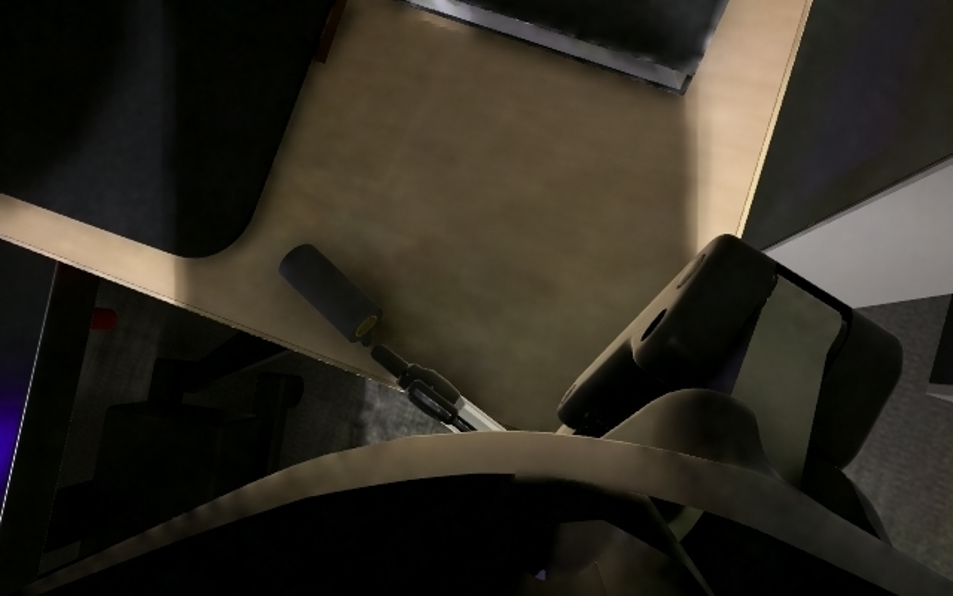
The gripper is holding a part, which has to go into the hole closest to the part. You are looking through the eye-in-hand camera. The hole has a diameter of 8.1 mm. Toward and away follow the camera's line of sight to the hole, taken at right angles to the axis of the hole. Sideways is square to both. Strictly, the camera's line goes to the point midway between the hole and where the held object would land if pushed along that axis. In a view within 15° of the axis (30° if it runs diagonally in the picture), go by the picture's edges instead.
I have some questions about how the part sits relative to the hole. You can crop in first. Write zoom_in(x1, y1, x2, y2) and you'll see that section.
zoom_in(290, 270, 450, 430)
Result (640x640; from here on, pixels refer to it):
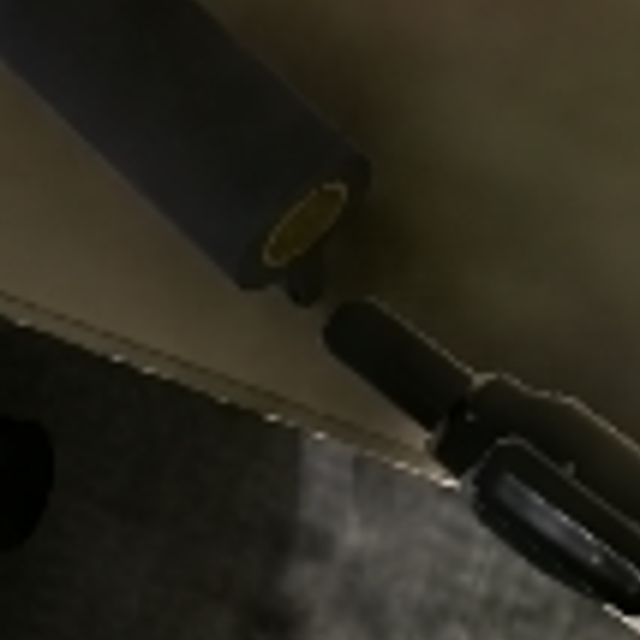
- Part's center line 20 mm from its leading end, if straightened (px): (504, 474)
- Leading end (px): (335, 314)

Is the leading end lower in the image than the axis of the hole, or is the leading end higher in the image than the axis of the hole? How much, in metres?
0.0038 m lower

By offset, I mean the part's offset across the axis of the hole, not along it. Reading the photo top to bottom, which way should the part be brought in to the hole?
Toward the top
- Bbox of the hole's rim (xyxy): [268, 187, 342, 260]
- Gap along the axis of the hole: 0.0068 m
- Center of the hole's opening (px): (305, 224)
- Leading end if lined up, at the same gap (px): (362, 276)

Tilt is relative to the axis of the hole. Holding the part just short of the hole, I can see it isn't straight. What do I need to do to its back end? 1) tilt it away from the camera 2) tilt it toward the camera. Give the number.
2

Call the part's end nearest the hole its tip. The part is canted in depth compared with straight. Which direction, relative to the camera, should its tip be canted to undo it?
Away from the camera
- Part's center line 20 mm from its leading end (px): (522, 457)

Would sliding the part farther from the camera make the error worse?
Yes

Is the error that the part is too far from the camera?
Yes
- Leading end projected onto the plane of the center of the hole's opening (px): (280, 262)
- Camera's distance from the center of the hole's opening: 15.7 cm
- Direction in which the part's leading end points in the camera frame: [-0.80, -0.59, 0.08]
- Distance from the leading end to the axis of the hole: 0.0045 m
